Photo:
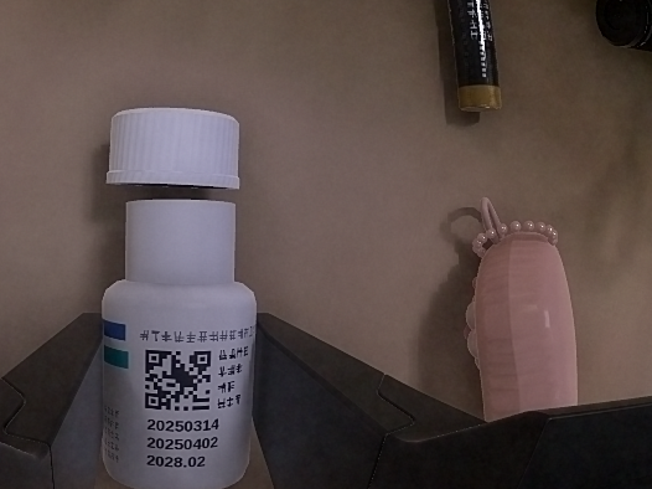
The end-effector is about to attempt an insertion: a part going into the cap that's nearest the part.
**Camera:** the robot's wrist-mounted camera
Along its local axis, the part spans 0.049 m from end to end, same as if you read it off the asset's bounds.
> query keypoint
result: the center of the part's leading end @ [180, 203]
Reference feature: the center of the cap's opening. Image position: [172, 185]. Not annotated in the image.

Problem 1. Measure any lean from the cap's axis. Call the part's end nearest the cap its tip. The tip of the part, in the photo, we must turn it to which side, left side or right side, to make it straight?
right

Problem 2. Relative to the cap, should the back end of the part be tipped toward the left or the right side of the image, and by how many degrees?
Toward the left side, 2 degrees

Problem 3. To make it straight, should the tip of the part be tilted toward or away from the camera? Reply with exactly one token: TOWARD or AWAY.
TOWARD

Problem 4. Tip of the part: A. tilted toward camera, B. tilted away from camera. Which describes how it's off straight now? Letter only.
B
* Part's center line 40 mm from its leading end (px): [176, 427]
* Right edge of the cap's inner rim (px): [229, 188]
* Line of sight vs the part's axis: 86°
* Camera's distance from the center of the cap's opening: 11.2 cm
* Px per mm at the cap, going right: 5.4
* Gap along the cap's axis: 3 mm
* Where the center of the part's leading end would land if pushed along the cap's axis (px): [181, 185]
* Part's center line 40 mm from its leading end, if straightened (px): [170, 421]
